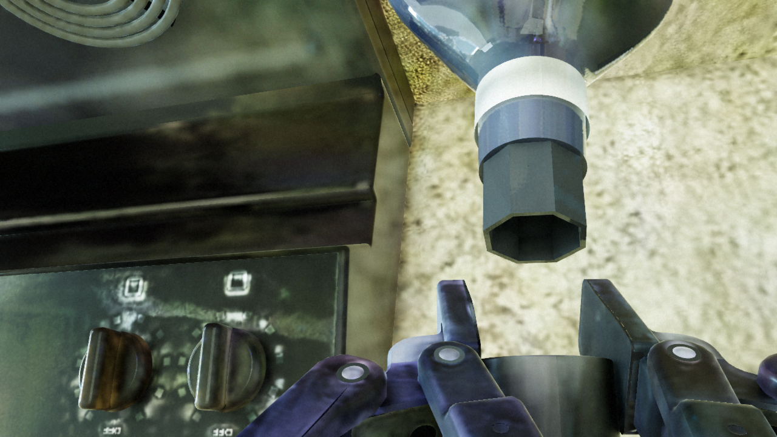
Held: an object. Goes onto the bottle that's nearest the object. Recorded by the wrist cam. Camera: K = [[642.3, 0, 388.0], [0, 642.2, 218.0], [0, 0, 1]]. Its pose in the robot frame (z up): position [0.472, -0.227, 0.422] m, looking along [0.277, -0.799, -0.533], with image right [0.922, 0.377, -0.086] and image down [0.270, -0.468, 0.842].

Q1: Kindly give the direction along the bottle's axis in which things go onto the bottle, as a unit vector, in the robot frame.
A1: [0.00, 0.00, -1.00]
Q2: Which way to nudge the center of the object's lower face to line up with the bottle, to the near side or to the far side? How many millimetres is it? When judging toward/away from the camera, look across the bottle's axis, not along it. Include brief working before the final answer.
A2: Leading end at [539, 361], bottle at [534, 239]
Gap along the axis ≈ 31.0 mm
Pushed straight on, it lands at [535, 245]
Its miss has a component of 6.5 px to the far side
Scale that way ≈ 2.0 px/mm
Offset = 6.5 / 2.0 = 3.2 mm
=> Near side, 3.2 mm
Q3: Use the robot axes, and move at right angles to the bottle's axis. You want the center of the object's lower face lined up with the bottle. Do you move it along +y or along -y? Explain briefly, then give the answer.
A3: Move right ≈ -0.1 mm, along [0.83, 0.56, 0.00]
Move to the far side ≈ -3.3 mm, along [0.56, -0.83, 0.00]
y: -0.1 × 0.56 + -3.3 × -0.83 = 2.7 mm
=> +y
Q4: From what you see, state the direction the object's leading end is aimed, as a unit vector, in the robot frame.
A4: [-0.16, 0.20, -0.97]
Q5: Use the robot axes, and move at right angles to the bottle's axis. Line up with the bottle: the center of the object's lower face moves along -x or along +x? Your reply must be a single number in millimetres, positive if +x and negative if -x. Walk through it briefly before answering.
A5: Move right ≈ -0.1 mm, along [0.83, 0.56, 0.00]
Move to the far side ≈ -3.3 mm, along [0.56, -0.83, 0.00]
x: -0.1 × 0.83 + -3.3 × 0.56 = -1.9 mm
=> -1.9
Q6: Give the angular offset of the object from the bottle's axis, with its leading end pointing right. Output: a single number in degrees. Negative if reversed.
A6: -1
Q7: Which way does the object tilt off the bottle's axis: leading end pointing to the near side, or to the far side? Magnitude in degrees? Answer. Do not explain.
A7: Near side, 15°
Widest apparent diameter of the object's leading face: 144 px
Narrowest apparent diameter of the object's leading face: 13 px
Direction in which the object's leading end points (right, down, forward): [0.01, -0.95, 0.31]
